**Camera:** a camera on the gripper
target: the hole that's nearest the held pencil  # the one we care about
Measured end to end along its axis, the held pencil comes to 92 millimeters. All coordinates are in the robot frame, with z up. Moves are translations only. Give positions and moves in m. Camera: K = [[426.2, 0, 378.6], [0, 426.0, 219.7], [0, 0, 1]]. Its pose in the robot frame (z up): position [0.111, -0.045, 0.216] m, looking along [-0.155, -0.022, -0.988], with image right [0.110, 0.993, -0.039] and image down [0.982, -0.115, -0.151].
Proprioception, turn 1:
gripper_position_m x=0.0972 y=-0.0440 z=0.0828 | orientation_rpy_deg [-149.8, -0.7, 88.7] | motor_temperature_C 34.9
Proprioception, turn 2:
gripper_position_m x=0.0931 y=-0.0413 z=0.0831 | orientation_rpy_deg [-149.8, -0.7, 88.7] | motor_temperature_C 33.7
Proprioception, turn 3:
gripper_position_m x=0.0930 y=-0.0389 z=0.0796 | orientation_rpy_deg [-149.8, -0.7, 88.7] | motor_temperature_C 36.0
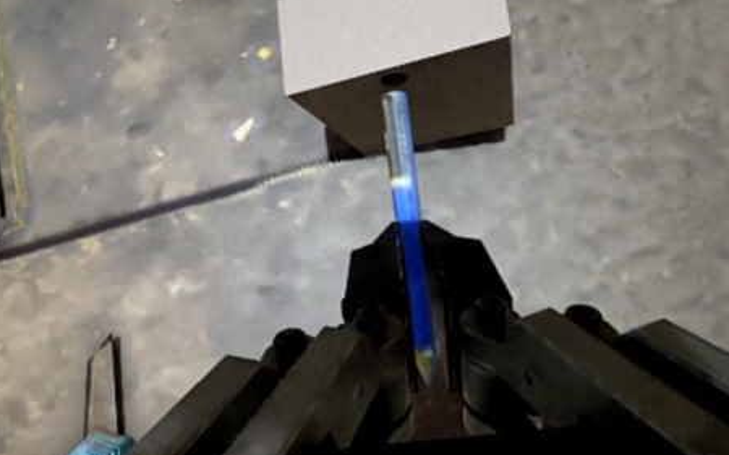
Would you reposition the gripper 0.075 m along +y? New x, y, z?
x=0.0930 y=0.0361 z=0.0796

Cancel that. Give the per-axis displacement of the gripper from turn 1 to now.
x=-0.0042 y=0.0051 z=-0.0032

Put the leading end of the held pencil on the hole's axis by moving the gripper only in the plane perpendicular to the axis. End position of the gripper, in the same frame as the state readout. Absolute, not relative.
x=0.0930 y=-0.0379 z=0.0761
